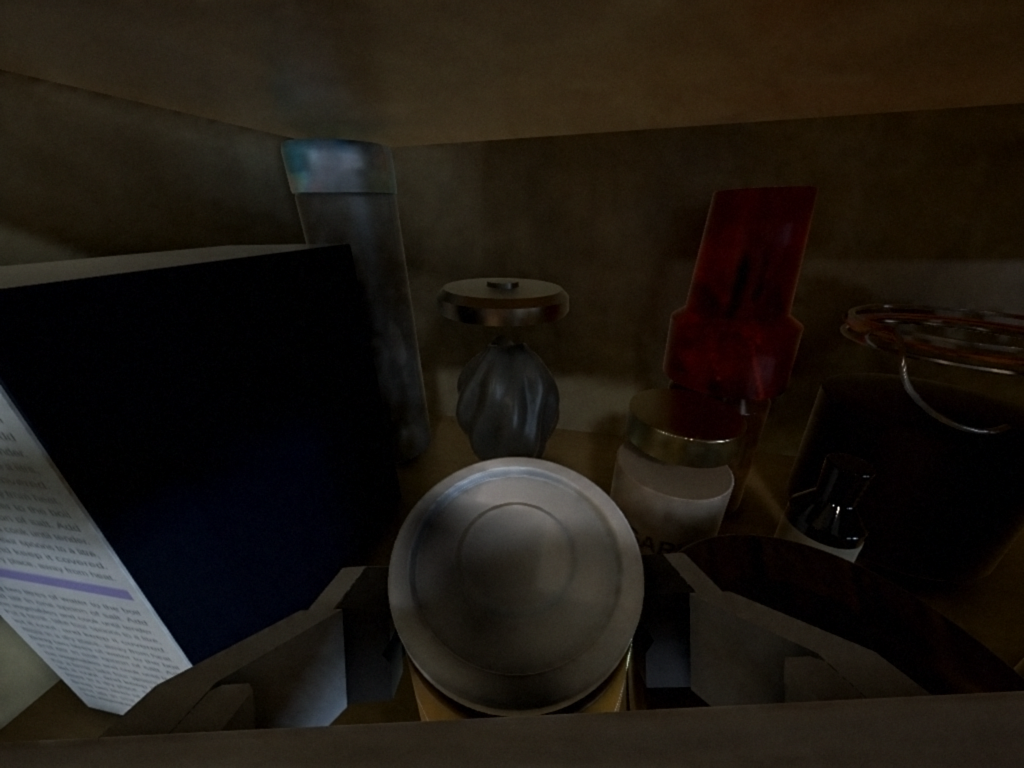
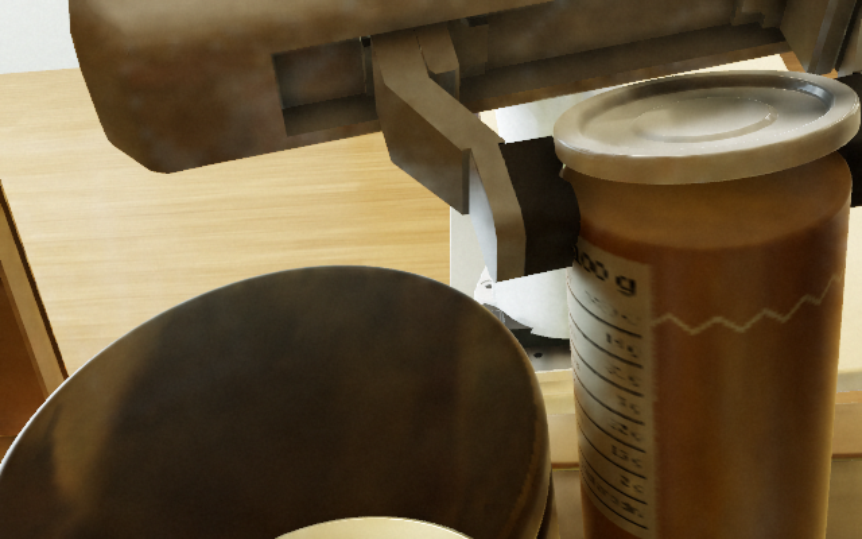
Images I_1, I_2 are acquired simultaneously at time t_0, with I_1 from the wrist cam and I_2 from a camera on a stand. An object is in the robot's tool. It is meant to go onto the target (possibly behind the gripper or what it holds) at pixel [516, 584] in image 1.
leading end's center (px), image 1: (515, 559)
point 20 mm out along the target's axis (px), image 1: (515, 513)
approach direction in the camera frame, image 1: [0.02, 0.91, 0.42]
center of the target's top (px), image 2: (702, 173)
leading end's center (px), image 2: (703, 134)
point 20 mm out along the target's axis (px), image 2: (702, 64)
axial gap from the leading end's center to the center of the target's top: 7 mm
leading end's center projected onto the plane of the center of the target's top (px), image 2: (703, 173)
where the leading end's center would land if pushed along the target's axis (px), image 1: (516, 584)

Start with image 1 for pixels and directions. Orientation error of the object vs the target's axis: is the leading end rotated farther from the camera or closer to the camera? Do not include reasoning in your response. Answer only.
farther

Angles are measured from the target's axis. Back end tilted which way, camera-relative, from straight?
Toward the camera.

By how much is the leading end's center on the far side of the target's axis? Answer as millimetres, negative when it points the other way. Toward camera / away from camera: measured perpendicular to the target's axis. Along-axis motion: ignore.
0
